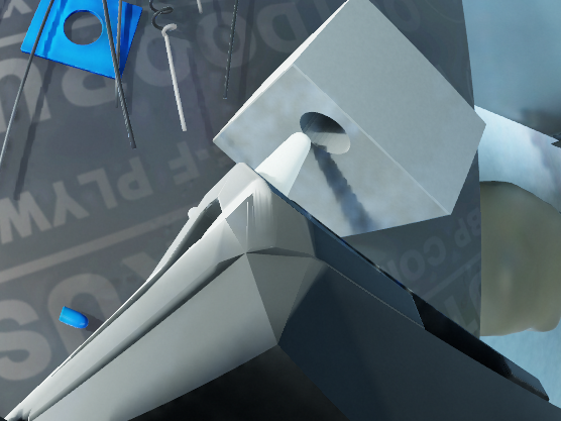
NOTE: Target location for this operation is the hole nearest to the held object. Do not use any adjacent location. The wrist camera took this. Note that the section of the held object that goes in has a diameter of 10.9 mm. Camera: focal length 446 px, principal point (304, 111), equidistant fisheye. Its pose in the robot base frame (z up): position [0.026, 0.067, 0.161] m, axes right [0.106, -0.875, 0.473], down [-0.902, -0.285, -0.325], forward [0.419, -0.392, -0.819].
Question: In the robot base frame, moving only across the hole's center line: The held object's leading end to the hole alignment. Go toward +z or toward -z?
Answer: +z

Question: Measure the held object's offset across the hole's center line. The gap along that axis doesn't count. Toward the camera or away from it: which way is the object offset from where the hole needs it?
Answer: Away

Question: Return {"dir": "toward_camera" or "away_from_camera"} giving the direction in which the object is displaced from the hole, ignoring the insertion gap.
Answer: {"dir": "away_from_camera"}

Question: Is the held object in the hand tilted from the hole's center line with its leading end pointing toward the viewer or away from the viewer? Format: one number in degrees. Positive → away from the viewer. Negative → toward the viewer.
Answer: 0

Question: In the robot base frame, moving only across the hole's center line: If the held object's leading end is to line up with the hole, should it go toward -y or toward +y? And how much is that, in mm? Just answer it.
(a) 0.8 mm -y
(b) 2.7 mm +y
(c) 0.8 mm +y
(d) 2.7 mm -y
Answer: d

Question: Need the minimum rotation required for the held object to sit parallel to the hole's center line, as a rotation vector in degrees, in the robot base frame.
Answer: [0, 0, 0]

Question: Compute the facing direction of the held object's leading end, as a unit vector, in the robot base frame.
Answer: [0.88, -0.47, -0.01]

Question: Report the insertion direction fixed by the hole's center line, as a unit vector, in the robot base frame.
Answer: [0.88, -0.48, 0.00]

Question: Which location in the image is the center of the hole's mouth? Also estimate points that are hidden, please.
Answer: (324, 133)

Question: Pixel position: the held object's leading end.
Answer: (304, 137)

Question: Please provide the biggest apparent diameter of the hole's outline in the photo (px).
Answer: 58

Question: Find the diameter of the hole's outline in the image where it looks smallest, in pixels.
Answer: 31

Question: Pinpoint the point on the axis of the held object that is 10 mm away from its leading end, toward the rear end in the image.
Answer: (286, 162)

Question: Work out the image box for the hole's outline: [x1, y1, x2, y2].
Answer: [299, 111, 350, 154]

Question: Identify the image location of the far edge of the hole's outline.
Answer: (315, 145)

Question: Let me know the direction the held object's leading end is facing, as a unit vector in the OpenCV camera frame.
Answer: [0.50, -0.66, 0.56]

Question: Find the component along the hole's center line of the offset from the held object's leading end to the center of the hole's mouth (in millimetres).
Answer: 2.5

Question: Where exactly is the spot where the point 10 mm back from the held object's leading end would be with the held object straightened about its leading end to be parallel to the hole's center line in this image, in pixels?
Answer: (285, 161)

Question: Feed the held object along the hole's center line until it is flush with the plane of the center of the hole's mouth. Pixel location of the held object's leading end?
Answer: (308, 131)

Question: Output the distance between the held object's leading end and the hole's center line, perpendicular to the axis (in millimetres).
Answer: 5.7
